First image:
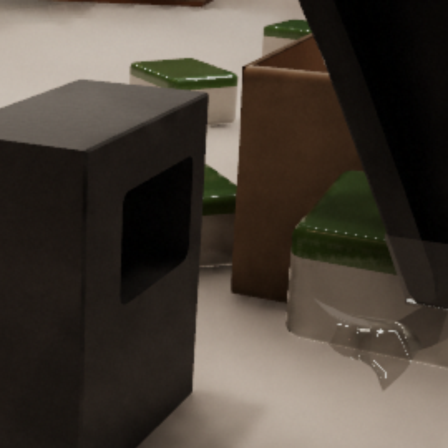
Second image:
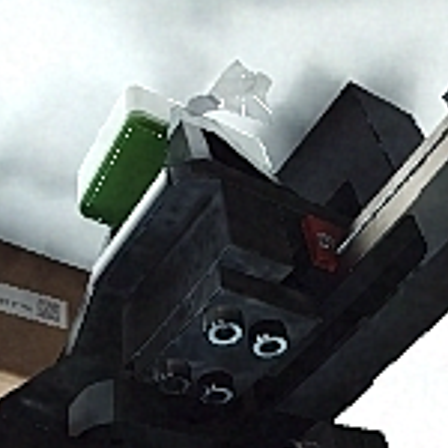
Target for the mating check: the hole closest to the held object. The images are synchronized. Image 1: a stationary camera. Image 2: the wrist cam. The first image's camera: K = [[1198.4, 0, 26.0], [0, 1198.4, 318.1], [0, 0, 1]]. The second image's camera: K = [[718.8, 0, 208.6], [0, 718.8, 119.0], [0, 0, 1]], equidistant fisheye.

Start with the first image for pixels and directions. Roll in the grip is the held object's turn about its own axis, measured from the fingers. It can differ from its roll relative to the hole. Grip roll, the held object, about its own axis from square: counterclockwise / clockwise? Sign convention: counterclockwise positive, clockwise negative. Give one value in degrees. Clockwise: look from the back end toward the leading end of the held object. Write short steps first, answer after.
Across its leading end, its midline runs from [307, 299] to [316, 195]
Square in the fingers, that would run from [305, 302] to [318, 193]
So it's rolled about 7° counterclockwise
=> 7
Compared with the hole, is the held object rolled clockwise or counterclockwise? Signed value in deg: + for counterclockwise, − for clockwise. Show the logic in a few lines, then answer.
Across its leading end, its midline runs from [307, 299] to [316, 195]
Matched to the hole, that would run from [306, 302] to [318, 193]
So it's rolled about 6° counterclockwise
=> 6
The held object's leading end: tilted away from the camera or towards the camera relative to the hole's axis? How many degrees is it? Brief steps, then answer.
Leading end at [312, 248]
10 mm back along its center line: [365, 258]
If it were straight, that would be at [365, 257]
The difference has a component of 0.2 px away from the camera
At about 1.21 px/mm, that's 0.2 / 1.21 = 0.2 mm
Its back end leans asin(0.2 / 10) = 1° that way, so its leading end points towards the camera
=> Towards, 1 deg
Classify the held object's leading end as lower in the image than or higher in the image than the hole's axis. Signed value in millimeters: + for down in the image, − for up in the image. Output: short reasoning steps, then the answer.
Leading end at [312, 248], hole at [158, 228]
Gap along the axis ≈ 31.6 mm
Pushed straight in, it lands at [155, 223]
Its miss has a component of 4.5 px up in the image
Scale that way ≈ 5.06 px/mm
Offset = 4.5 / 5.06 = 0.9 mm
=> -0.9
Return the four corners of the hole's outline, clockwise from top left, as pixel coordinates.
[123, 194], [193, 153], [188, 258], [119, 309]
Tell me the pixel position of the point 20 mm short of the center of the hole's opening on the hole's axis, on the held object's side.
[254, 244]
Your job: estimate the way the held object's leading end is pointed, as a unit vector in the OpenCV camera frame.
[-0.88, -0.20, 0.44]
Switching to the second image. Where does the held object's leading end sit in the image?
[242, 204]
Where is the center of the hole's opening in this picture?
[324, 239]
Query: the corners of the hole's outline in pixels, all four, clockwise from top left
[348, 176], [368, 226], [298, 301], [285, 249]
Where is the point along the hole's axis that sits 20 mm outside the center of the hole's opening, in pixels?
[271, 218]
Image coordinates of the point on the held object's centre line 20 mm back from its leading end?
[180, 179]
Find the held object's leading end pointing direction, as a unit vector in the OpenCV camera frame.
[0.85, 0.39, 0.35]
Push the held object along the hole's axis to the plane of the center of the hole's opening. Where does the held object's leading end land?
[328, 239]
